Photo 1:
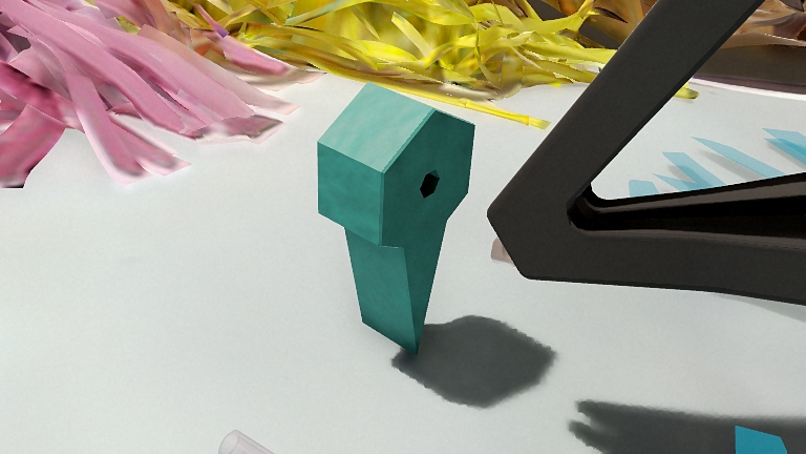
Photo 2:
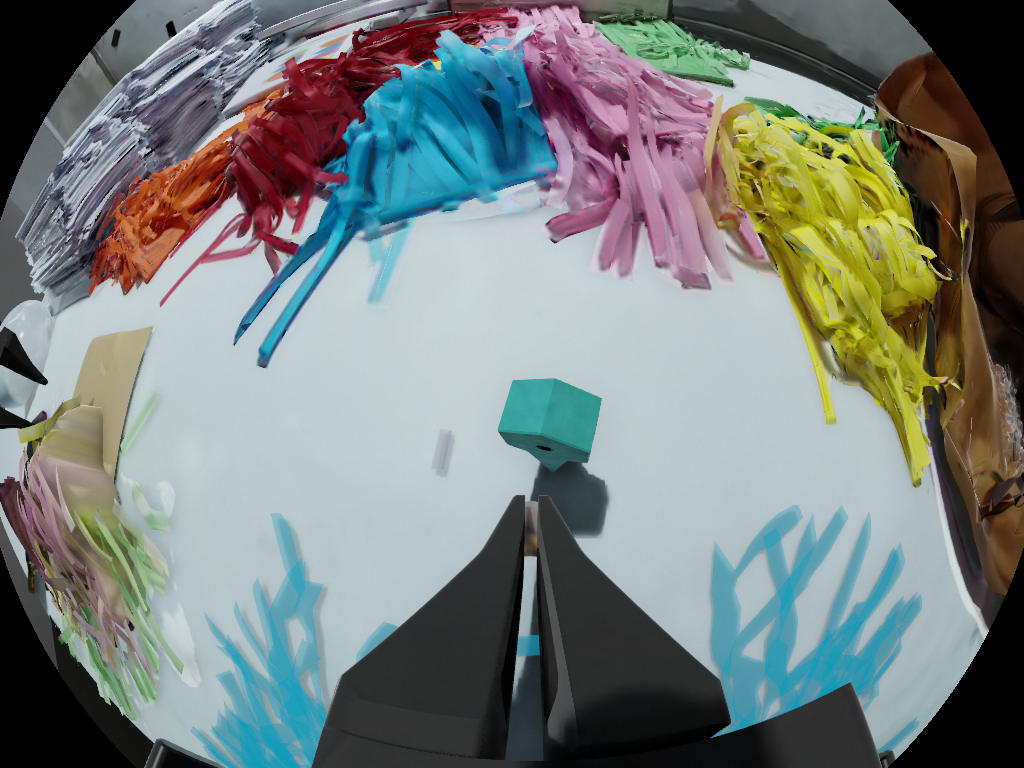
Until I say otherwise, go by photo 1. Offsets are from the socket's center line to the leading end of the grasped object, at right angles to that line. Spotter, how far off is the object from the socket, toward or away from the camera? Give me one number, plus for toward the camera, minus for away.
-3.9 mm
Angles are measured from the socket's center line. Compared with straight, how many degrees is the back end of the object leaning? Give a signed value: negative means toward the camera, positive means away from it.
+7.6°
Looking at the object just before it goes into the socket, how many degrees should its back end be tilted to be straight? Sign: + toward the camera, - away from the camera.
+7.6°
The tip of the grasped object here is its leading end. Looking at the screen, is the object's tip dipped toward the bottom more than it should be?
Yes
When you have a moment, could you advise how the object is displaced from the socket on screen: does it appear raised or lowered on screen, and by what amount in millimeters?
Lowered, 5.6 mm
